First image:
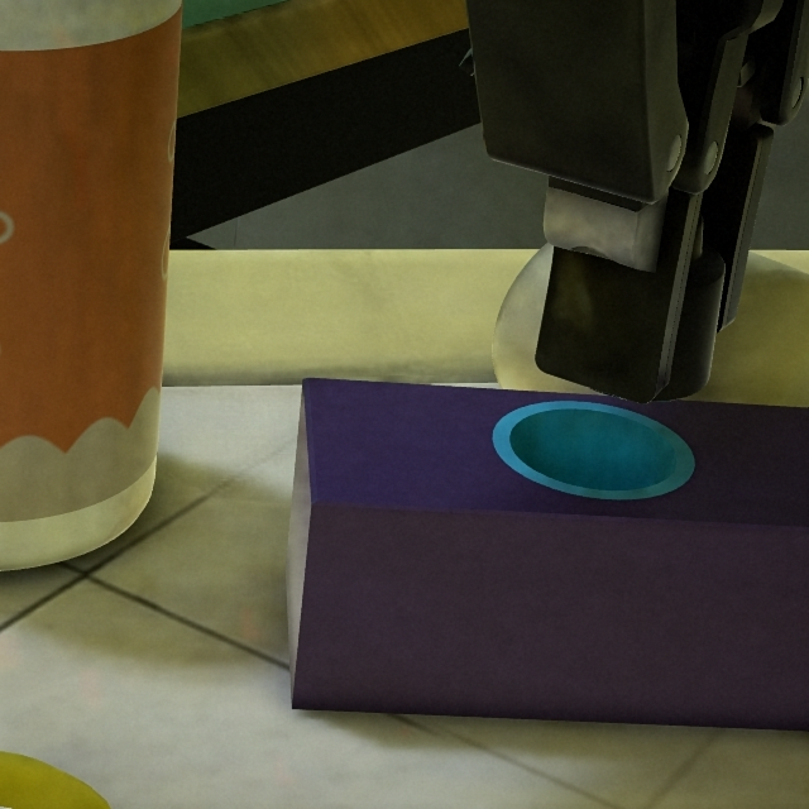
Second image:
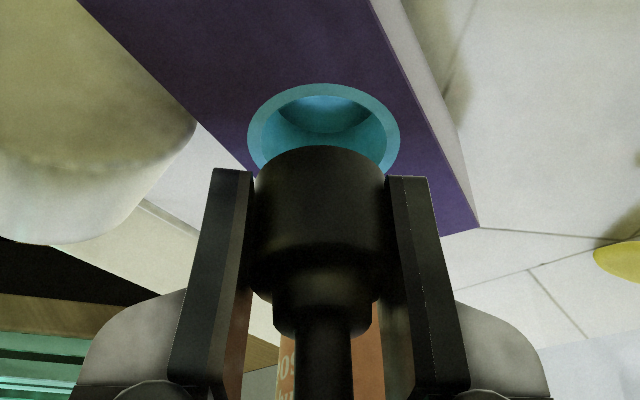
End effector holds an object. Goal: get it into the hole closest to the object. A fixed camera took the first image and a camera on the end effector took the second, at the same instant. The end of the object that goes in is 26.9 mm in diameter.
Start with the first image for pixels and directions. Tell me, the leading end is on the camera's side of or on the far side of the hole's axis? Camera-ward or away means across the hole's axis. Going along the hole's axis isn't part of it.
Camera's side
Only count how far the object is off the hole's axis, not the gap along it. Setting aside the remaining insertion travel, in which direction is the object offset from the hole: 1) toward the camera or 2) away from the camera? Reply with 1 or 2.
1
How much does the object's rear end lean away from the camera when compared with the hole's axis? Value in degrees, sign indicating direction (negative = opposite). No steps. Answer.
-1
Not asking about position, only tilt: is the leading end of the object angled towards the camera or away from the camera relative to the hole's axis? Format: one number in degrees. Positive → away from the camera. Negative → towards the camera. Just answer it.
1
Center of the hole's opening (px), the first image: (593, 448)
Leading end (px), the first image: (631, 366)
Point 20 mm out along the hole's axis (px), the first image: (610, 345)
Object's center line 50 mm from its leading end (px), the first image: (679, 88)
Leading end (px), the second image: (320, 190)
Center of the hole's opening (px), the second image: (323, 146)
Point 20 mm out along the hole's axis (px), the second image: (320, 214)
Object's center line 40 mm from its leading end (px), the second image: (317, 398)
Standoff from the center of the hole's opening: 17.3 mm
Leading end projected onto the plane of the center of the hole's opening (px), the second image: (322, 132)
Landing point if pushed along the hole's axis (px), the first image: (616, 455)
